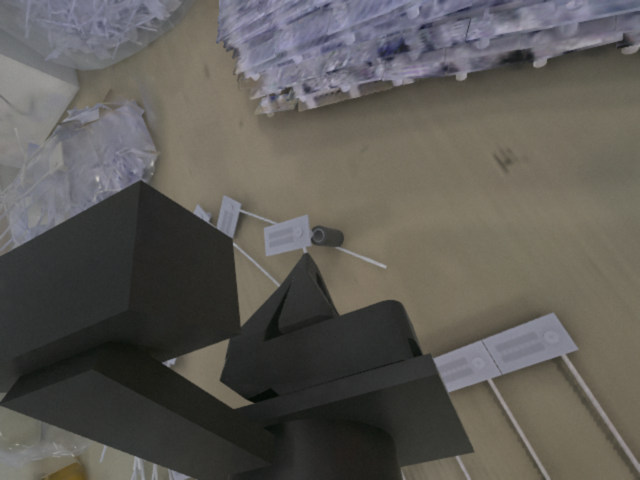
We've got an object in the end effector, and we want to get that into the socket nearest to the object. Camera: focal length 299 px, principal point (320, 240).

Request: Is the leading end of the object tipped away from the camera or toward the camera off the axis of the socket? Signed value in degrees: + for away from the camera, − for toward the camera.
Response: -6
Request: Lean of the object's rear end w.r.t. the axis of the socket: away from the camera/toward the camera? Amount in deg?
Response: 6° away
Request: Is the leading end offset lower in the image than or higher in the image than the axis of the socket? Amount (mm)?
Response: 0.3 mm lower
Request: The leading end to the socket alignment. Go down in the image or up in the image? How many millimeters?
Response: 0.3 mm up
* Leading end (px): (309, 234)
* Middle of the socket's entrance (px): (318, 235)
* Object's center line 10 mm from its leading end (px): (299, 232)
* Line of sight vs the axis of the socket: 30°
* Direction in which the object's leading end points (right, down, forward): [0.57, 0.10, 0.82]
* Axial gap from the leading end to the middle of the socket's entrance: 11.5 mm
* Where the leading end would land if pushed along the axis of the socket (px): (317, 235)
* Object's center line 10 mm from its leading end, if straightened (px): (301, 233)
